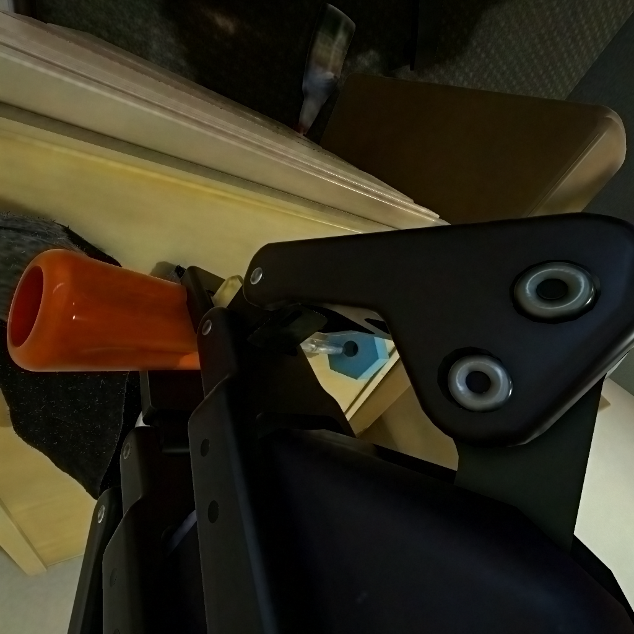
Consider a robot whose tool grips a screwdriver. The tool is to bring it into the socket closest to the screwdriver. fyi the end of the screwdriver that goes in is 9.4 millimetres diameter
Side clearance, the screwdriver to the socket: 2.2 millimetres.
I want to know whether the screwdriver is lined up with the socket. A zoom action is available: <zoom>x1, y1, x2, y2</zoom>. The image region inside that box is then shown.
<zoom>300, 320, 400, 420</zoom>
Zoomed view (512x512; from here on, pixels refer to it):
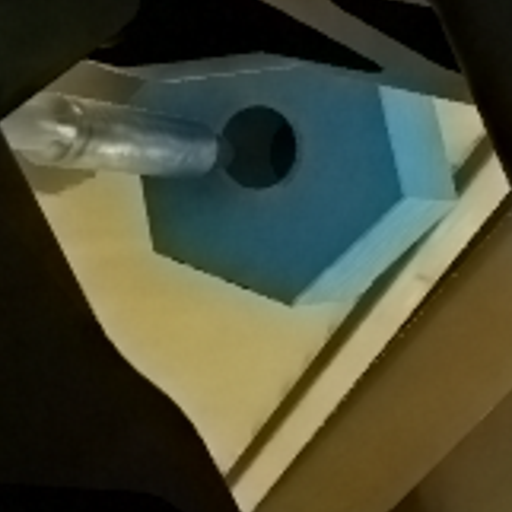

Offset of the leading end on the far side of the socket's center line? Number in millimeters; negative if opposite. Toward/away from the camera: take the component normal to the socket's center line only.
4.1

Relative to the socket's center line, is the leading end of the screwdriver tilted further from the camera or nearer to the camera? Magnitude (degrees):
0.6° further

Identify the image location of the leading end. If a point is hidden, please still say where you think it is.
(229, 154)

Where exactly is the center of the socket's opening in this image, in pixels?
(257, 147)

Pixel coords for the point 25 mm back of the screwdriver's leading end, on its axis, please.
(163, 144)

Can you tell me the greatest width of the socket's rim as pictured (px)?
84

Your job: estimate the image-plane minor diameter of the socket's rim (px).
77

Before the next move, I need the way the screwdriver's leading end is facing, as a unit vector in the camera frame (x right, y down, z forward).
[0.49, 0.16, 0.86]

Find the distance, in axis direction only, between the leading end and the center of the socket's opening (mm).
1.4

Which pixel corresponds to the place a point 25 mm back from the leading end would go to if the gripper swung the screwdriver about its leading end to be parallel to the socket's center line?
(161, 145)

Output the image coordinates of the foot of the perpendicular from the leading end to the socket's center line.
(253, 146)

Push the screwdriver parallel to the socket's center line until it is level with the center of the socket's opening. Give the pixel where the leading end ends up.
(233, 154)
